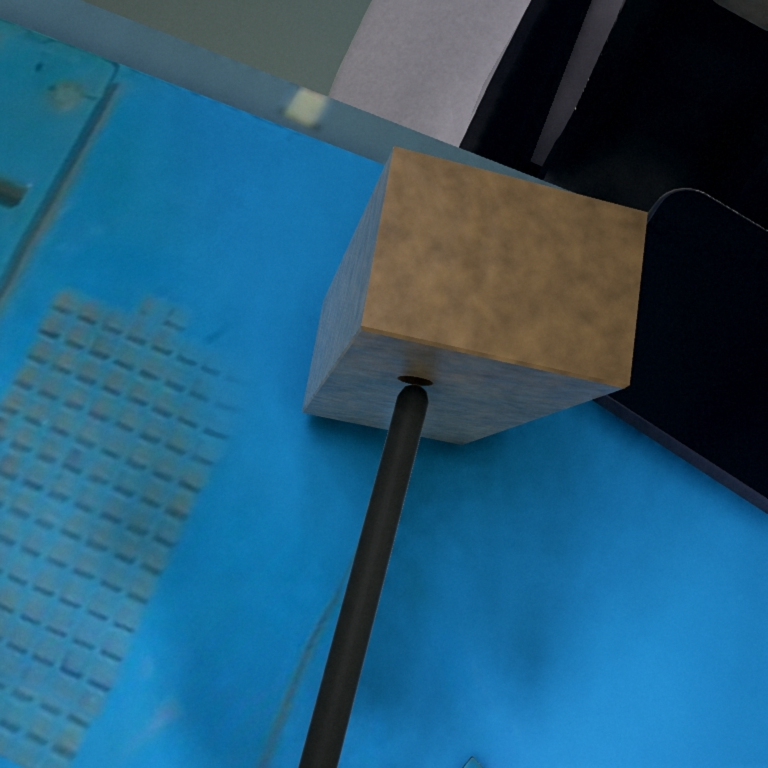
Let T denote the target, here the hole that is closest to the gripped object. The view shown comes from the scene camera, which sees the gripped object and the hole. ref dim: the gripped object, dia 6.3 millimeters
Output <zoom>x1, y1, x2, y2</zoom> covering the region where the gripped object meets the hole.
<zoom>310, 360, 500, 550</zoom>
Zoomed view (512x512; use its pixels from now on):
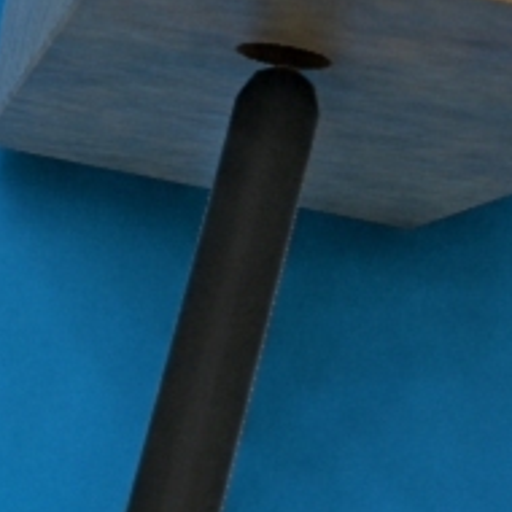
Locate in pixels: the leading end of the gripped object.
[287, 70]
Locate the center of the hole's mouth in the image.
[283, 56]
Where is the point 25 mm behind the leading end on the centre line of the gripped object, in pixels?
[203, 393]
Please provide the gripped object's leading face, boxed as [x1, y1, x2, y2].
[253, 55, 321, 86]
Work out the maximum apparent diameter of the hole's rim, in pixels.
99 px
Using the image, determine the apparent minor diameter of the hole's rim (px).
22 px
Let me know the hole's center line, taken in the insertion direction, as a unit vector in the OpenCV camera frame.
[0.17, -0.96, 0.21]
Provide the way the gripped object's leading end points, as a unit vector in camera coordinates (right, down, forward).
[0.25, -0.90, 0.37]
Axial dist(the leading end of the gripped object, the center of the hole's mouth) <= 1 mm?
Yes
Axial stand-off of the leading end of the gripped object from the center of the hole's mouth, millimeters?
0.5 mm
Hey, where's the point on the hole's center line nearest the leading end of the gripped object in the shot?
[282, 63]
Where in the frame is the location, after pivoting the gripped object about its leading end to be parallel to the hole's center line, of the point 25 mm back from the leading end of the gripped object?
[232, 408]
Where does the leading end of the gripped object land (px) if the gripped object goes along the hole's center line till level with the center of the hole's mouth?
[288, 63]
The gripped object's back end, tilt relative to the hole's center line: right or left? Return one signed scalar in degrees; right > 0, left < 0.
-5
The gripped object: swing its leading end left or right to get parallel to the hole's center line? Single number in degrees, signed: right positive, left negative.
-5
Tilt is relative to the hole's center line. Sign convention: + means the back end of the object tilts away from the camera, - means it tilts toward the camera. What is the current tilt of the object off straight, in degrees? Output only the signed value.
-10
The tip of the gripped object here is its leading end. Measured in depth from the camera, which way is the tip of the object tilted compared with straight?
Away from the camera
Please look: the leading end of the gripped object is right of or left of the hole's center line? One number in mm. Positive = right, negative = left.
0.4
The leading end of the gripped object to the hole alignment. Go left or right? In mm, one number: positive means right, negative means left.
-0.4
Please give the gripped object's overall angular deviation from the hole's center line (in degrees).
11 degrees
